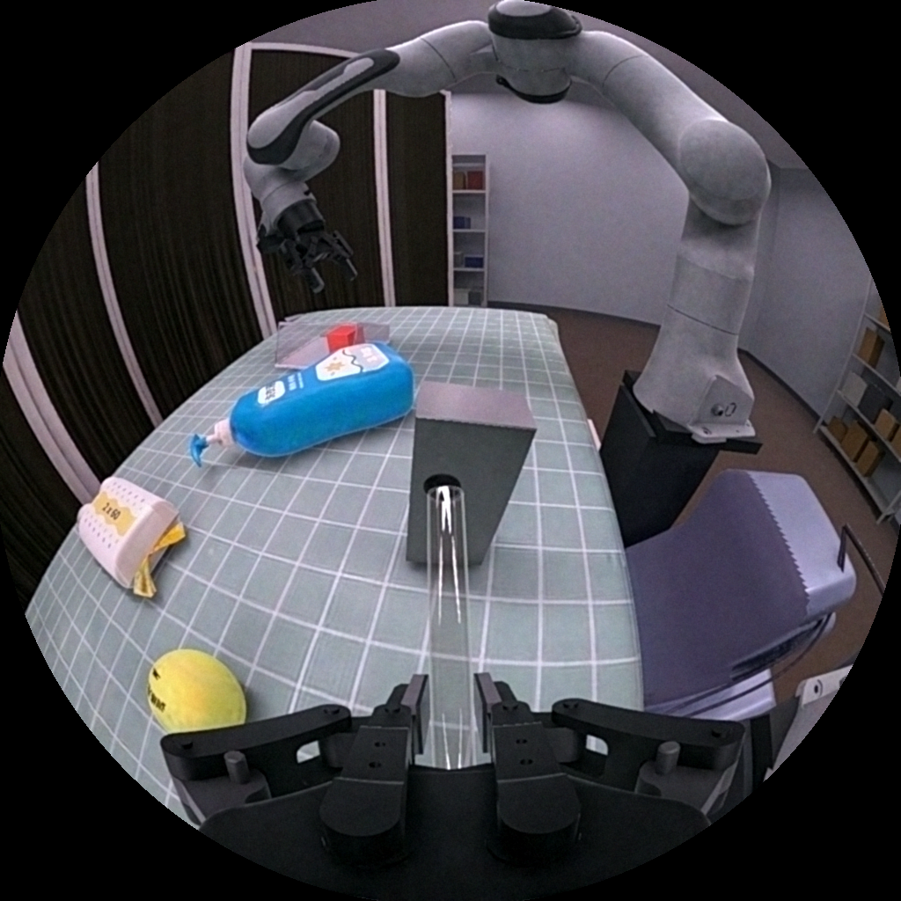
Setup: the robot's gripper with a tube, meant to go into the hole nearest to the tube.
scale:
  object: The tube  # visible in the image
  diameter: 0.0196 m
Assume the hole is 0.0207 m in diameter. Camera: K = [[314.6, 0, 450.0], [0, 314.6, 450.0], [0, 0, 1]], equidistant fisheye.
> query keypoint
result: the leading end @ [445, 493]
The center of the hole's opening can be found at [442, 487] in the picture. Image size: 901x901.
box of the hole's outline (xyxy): [423, 473, 460, 499]
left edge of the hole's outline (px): [423, 487]
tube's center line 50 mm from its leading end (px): [448, 587]
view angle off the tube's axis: 63.9°
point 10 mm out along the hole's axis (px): [442, 501]
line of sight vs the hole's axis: 46.9°
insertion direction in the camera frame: [-0.01, -0.65, 0.76]
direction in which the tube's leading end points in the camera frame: [-0.03, -0.83, 0.56]
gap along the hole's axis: 4.7 mm
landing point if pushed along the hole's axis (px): [445, 487]
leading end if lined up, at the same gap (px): [442, 493]
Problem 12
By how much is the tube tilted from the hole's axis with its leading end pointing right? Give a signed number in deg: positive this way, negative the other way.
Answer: -1.2
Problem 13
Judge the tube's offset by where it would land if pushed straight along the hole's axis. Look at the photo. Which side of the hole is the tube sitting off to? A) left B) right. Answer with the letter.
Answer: B
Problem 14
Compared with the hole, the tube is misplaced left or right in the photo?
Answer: Right
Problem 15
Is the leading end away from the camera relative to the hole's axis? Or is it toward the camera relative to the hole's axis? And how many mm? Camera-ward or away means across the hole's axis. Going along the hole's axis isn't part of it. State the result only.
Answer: away, 0.2 mm
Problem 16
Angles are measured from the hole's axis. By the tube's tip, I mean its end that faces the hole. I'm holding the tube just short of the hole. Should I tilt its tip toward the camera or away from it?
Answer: Away from the camera.
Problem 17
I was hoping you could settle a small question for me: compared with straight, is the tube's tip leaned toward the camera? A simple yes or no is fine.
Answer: Yes
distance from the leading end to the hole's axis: 1.9 mm
